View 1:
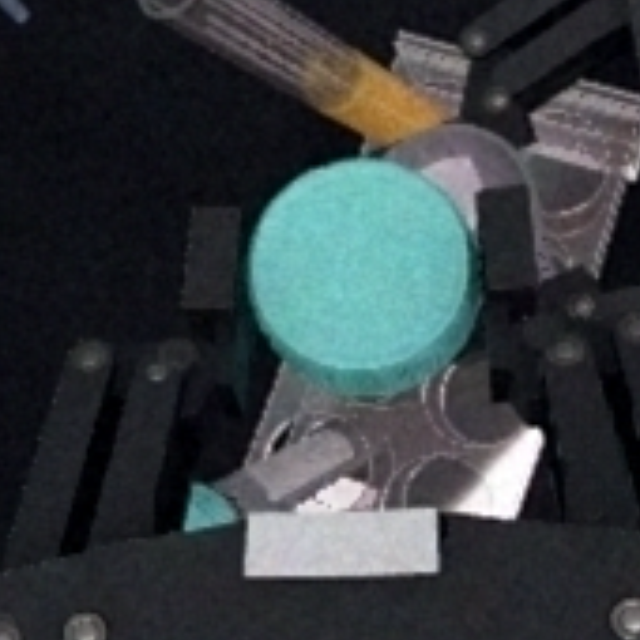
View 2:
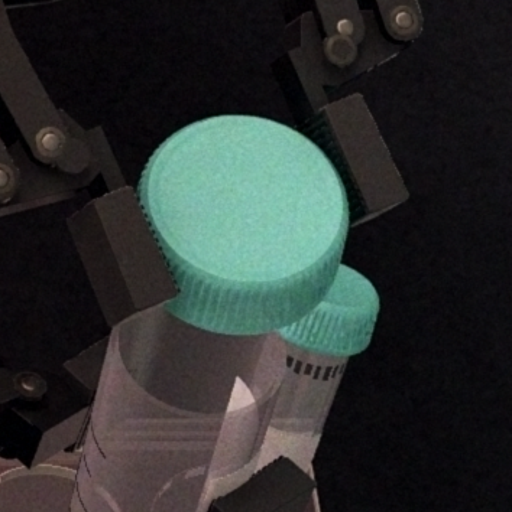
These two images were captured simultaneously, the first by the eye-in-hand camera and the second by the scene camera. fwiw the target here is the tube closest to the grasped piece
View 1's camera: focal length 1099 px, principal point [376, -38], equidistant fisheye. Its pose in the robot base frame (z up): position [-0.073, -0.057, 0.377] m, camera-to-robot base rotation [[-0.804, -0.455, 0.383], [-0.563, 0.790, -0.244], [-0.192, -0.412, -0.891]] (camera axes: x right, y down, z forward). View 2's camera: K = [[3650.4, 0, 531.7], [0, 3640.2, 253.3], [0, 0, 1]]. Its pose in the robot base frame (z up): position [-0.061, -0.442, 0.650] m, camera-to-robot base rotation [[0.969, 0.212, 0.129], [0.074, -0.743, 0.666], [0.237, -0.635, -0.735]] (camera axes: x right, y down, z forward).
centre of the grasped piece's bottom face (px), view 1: [368, 287]
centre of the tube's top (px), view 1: [449, 207]
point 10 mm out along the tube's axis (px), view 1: [440, 194]
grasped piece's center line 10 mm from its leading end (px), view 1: [361, 270]
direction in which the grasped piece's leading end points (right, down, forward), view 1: [0.08, 0.52, 0.85]
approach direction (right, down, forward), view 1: [0.19, 0.41, 0.89]
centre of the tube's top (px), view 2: [199, 348]
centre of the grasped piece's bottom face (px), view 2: [234, 243]
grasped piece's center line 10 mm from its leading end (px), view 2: [242, 210]
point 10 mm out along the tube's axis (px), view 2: [210, 308]
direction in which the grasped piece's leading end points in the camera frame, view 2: [-0.20, 0.52, 0.83]
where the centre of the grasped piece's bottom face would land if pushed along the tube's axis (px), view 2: [227, 267]
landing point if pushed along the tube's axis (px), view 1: [375, 292]
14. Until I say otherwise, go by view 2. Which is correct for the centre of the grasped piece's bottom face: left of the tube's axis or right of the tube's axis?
right
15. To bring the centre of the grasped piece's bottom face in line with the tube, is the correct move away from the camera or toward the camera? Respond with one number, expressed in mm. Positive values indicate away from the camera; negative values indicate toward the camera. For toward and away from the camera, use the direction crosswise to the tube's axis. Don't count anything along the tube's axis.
-17.9
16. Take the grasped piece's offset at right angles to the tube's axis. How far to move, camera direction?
17.9 mm toward the camera.
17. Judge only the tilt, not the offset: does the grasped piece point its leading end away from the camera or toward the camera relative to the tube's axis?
away
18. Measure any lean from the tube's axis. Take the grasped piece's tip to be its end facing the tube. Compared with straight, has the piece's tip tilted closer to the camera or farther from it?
Farther from the camera.
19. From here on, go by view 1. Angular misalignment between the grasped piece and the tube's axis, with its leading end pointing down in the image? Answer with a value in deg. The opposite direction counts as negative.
6
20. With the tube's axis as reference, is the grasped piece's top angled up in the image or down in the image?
up
